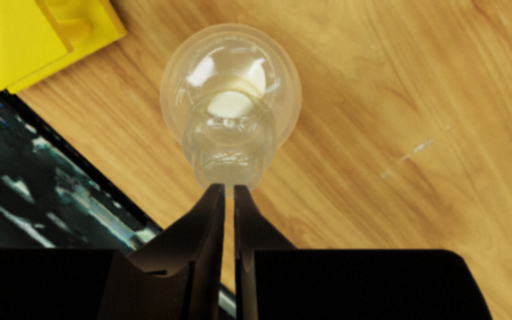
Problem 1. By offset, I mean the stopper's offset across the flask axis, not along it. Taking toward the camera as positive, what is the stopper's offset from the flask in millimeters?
-0.8 mm
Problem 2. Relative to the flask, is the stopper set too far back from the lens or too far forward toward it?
Too far back from the lens, 0.8 mm.
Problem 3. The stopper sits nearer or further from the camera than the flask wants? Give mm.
Further, 0.8 mm.
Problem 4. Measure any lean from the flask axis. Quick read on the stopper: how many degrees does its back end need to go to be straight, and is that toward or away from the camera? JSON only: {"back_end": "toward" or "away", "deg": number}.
{"back_end": "toward", "deg": 21}
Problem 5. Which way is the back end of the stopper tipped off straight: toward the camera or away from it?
The back end is tipped away from the camera.
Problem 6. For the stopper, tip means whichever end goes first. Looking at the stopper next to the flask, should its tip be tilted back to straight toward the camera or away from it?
Its tip should be tilted back away from the camera.
